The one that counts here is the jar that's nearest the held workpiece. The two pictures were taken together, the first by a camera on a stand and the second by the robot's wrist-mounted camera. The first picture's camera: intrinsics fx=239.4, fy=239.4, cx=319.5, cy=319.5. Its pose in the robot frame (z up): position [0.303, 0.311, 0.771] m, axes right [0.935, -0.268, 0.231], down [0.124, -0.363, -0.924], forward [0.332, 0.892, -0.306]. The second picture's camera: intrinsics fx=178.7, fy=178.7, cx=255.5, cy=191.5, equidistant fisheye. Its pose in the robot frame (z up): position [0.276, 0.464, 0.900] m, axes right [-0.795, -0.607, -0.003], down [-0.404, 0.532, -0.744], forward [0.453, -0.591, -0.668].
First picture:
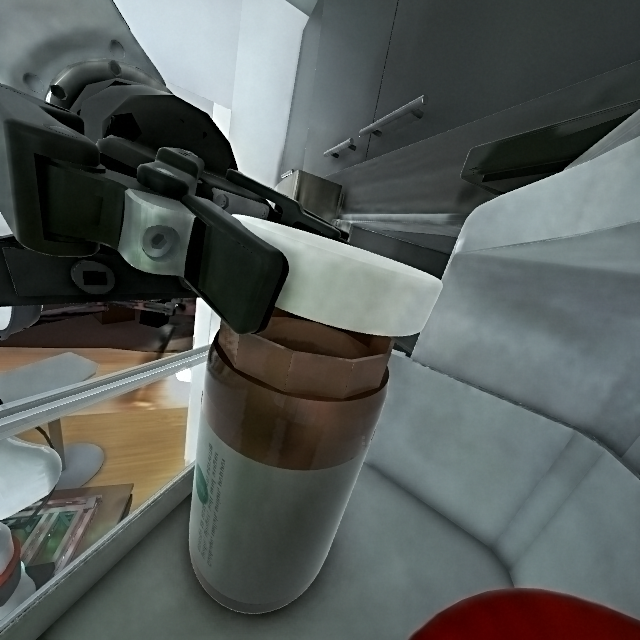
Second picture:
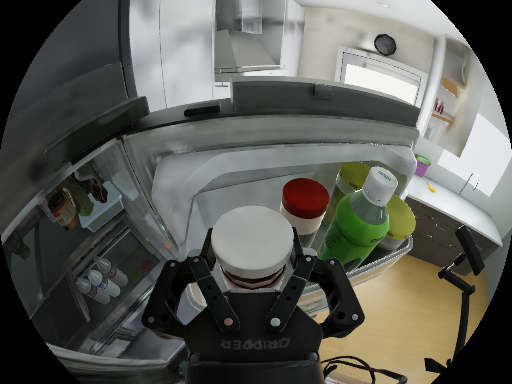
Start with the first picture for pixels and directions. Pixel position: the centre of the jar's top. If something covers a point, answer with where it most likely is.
(312, 317)
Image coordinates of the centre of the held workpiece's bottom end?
(325, 287)
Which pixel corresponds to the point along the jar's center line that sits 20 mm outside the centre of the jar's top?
(324, 268)
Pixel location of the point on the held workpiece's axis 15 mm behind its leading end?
(337, 248)
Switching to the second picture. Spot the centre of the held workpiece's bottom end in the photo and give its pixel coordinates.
(252, 243)
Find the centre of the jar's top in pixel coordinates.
(252, 252)
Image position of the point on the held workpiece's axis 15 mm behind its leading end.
(252, 233)
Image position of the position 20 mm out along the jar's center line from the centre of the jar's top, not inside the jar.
(252, 241)
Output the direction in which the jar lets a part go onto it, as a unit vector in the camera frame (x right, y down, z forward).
[0.00, 0.74, 0.67]
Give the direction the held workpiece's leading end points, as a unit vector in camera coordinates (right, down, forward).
[-0.01, 0.79, 0.61]
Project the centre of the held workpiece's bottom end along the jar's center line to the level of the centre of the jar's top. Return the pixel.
(252, 250)
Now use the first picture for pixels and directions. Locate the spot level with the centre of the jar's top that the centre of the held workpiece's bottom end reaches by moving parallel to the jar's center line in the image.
(317, 320)
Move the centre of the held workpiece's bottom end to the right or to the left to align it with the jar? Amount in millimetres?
Left, 2.1 mm
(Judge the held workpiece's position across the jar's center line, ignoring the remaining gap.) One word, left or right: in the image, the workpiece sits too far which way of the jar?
right
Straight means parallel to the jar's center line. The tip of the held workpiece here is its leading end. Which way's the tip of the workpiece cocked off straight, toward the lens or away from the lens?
Away
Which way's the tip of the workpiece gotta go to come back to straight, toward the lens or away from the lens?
Toward
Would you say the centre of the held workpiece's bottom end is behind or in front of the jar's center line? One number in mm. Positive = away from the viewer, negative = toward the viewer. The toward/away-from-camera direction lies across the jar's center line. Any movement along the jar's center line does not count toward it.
-1.5
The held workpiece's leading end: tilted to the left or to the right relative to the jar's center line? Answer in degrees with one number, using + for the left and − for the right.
+3
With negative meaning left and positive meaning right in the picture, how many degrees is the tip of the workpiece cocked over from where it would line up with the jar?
-3°
